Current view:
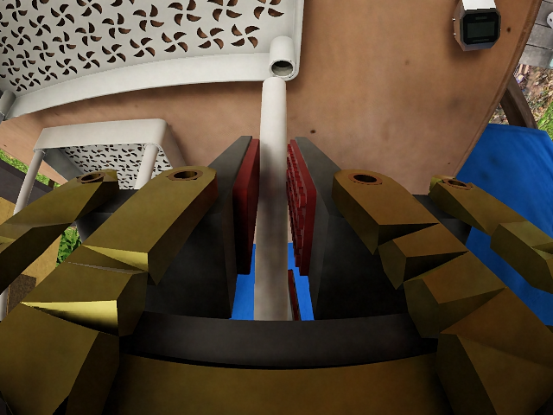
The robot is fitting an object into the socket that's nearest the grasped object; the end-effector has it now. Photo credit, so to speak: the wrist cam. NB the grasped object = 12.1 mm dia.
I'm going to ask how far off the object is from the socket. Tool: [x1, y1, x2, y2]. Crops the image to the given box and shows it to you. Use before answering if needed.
[240, 10, 370, 140]
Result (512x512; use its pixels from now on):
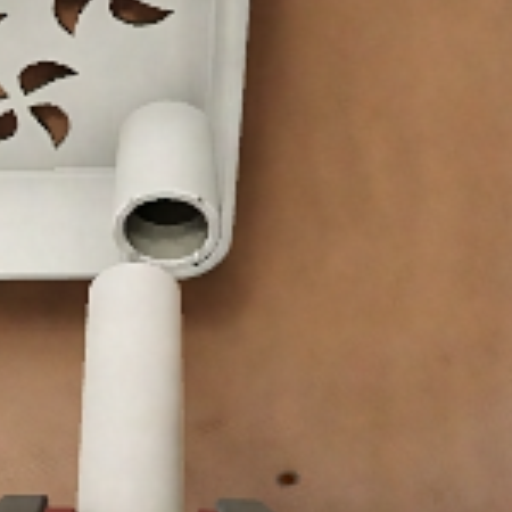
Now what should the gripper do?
Move the object 4 mm to the right and 4 mm further from the camera. Then push it straight in.
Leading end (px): (134,294)
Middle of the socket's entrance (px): (166,231)
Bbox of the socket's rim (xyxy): [124, 199, 208, 262]
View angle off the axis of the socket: 39.7°
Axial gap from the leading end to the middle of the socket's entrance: 19 mm
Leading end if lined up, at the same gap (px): (164,316)
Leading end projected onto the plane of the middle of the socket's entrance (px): (138,210)
